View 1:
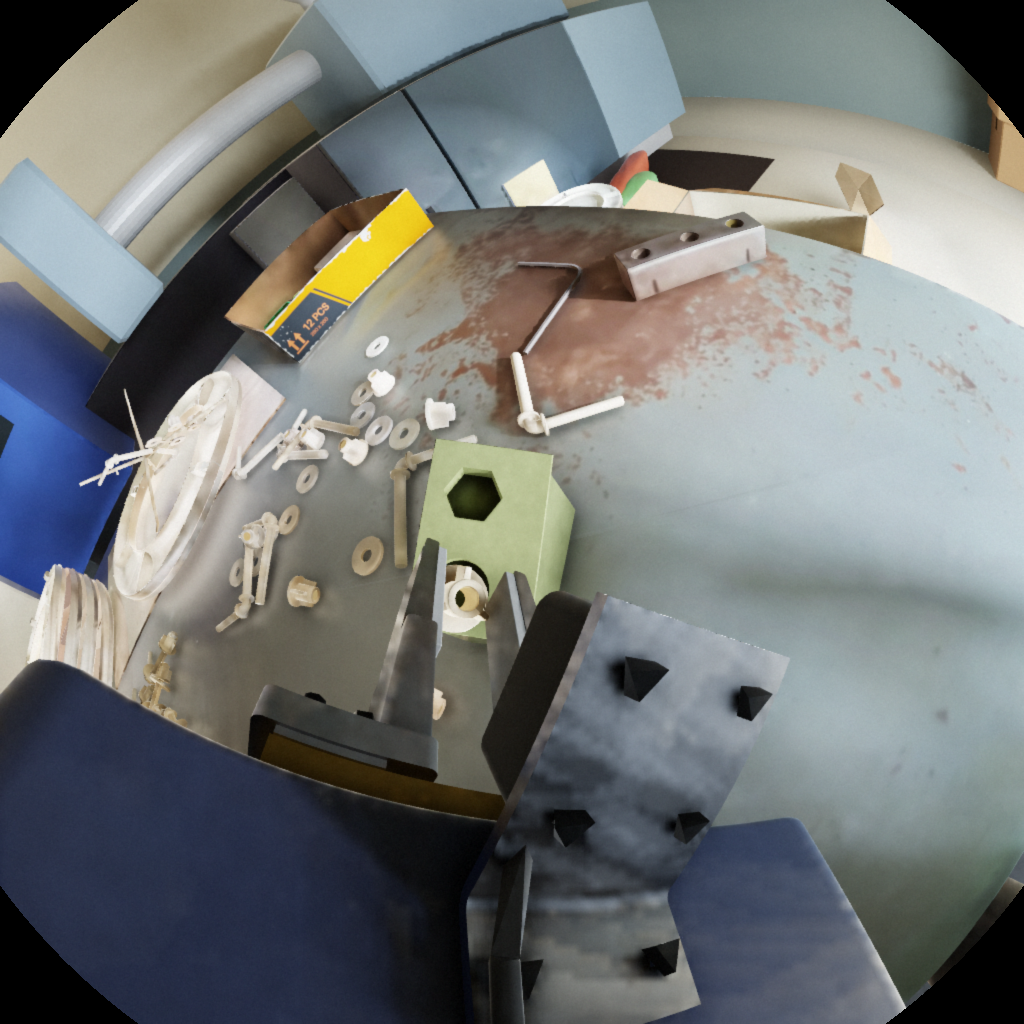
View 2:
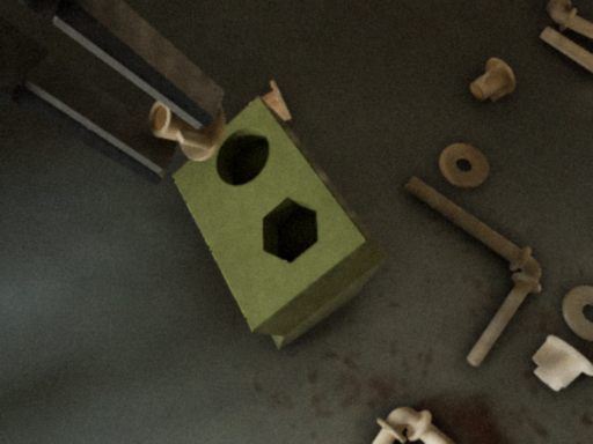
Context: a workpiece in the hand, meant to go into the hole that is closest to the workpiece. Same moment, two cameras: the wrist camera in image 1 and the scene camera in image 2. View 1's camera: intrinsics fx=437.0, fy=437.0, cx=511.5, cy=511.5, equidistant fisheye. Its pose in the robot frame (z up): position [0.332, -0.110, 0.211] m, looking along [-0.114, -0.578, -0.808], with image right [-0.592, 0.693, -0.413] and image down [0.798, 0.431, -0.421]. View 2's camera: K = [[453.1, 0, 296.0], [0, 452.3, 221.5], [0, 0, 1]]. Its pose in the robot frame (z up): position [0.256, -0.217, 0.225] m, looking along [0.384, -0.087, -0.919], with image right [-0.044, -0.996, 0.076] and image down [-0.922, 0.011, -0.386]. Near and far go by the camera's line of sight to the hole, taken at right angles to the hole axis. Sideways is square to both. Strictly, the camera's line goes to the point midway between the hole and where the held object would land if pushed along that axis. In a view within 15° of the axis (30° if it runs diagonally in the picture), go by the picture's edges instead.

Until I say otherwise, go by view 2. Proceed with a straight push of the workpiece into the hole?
No. Tilt the workpiece's back end 17.9° up in the image, pivoting on its leading end. Shift the workpiece 3.6 mm towards the camera. Then push it straight in.
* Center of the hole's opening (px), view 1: (458, 589)
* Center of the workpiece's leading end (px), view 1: (454, 598)
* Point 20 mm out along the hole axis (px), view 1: (453, 588)
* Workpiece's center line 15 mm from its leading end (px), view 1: (464, 598)
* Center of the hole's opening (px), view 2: (241, 156)
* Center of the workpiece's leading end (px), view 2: (203, 128)
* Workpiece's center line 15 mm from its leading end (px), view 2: (168, 119)
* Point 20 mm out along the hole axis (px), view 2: (211, 134)
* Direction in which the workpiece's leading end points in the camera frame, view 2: [0.62, 0.02, 0.78]
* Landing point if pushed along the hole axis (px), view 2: (236, 152)
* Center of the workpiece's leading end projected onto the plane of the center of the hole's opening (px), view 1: (459, 598)
